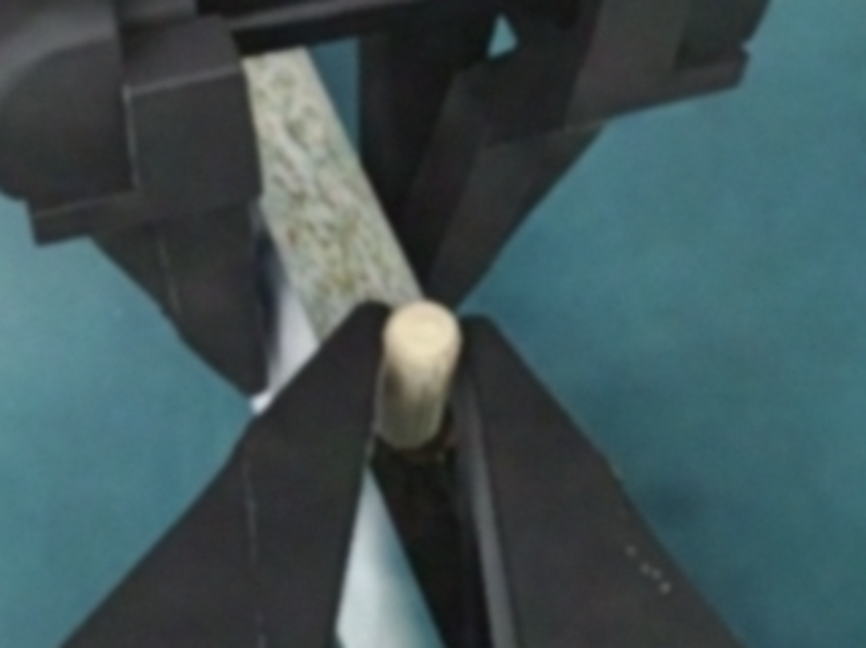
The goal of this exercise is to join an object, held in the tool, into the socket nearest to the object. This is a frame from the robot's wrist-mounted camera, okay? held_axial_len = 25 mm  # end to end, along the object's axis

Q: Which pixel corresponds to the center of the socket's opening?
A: (422, 434)

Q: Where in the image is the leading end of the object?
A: (404, 424)

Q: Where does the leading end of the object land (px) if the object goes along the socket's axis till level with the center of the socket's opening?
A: (403, 431)

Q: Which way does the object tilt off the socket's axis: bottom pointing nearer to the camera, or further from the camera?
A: further

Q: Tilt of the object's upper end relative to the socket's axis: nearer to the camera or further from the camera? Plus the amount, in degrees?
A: 7° nearer

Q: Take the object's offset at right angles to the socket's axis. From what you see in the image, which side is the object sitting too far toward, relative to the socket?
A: The left
